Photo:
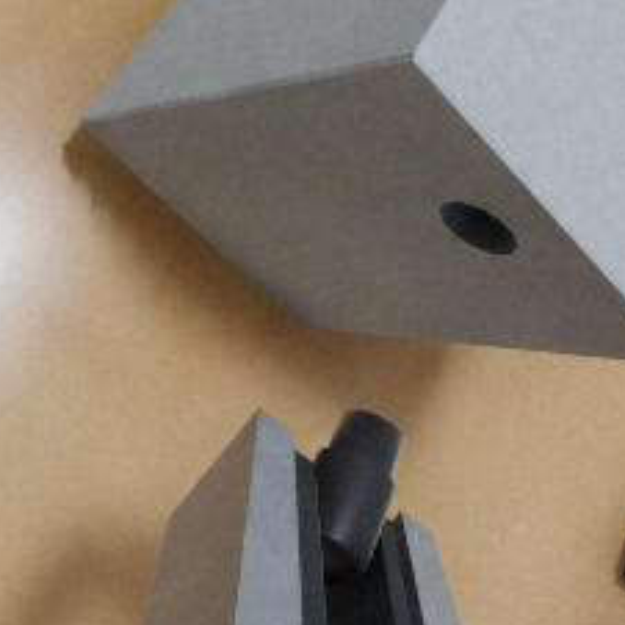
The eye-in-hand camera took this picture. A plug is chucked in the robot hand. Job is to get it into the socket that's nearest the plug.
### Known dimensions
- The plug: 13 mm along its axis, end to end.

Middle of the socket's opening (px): (477, 228)
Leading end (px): (373, 430)
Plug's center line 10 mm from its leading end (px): (331, 530)
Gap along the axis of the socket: 0.0247 m
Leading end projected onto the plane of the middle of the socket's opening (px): (480, 222)
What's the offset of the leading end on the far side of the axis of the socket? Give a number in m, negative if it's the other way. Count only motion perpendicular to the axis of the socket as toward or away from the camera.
-0.0018
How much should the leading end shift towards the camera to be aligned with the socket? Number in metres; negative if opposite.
-0.0018
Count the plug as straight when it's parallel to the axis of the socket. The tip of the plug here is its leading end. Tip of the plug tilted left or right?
Left
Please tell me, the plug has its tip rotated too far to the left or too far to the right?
Too far to the left.
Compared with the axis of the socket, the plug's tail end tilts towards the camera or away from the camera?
Towards
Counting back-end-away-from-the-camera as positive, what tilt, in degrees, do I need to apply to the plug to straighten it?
12 degrees
